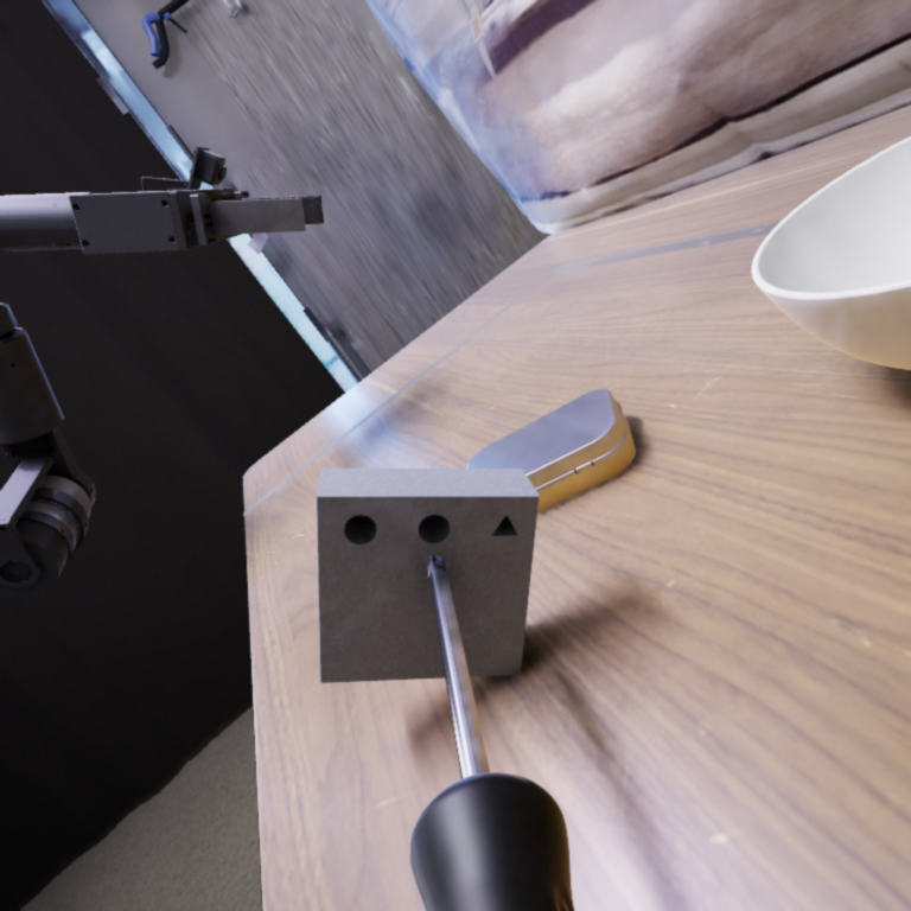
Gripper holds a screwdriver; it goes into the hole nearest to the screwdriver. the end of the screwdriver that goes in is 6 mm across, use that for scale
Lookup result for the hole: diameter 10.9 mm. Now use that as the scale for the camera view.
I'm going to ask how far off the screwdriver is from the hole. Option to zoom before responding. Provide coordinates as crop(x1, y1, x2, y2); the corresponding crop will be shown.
crop(390, 500, 510, 620)
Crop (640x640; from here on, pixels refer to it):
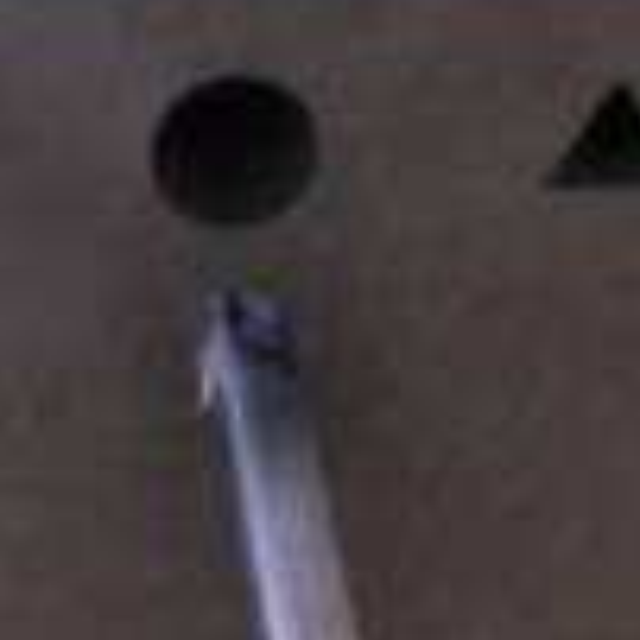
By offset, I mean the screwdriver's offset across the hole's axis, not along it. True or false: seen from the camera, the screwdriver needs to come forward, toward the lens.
True
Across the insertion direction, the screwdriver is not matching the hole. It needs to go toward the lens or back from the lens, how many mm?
Toward the lens, 8 mm.
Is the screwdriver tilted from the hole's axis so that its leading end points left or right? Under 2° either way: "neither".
neither
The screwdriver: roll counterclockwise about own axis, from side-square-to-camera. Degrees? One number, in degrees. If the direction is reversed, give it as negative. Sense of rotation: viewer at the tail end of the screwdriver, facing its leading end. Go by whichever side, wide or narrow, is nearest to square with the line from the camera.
-23
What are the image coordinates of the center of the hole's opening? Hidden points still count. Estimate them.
(234, 153)
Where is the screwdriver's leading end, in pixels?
(235, 299)
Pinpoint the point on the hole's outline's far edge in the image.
(249, 227)
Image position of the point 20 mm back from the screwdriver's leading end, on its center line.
(264, 462)
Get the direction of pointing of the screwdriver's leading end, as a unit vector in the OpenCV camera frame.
[-0.12, -0.33, 0.94]
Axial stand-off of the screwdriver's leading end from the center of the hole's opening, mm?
5 mm
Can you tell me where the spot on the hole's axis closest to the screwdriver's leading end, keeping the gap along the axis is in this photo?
(241, 188)
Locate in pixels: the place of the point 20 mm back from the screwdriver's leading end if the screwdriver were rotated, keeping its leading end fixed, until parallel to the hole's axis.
(267, 464)
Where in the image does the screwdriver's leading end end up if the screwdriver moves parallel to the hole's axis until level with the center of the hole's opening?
(227, 262)
